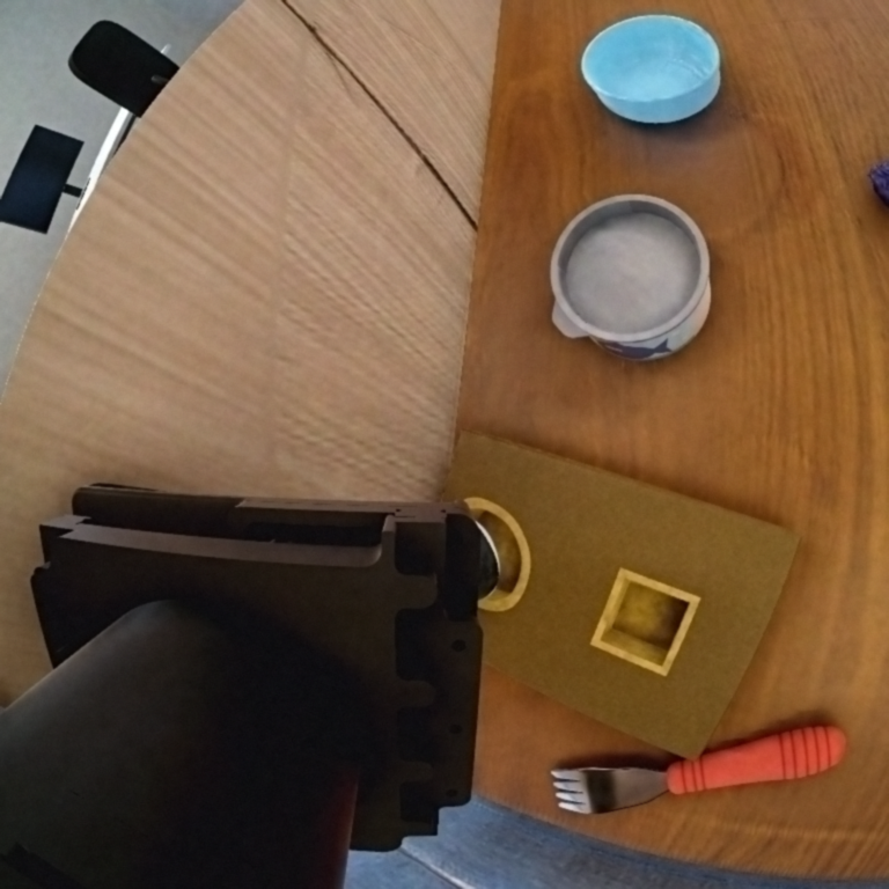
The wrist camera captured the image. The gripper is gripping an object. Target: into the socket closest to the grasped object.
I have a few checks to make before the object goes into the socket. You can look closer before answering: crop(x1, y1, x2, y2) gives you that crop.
crop(430, 440, 600, 610)
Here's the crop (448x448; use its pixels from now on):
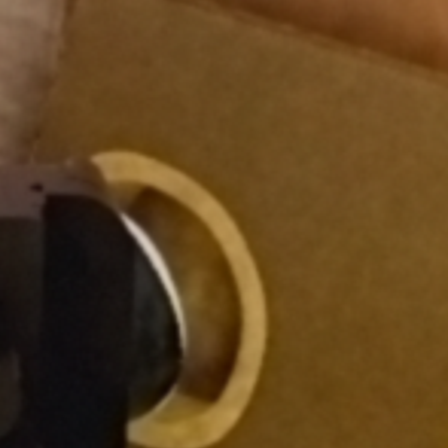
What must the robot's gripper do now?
Tilt the object's tail end 2.4° up in the image and 18.4° toward the camera, pivoting on its leading end. Then push it straight in.
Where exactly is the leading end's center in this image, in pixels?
x=120, y=304
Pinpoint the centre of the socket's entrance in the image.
x=144, y=301
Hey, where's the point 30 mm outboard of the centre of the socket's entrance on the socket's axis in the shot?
x=39, y=323
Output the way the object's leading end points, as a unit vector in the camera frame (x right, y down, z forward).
[0.78, -0.04, 0.63]
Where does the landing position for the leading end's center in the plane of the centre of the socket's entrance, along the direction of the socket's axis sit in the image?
x=143, y=299
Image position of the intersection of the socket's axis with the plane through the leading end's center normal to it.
x=122, y=306
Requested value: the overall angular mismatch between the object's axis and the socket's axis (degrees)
18.6°
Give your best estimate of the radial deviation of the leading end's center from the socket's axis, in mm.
0 mm
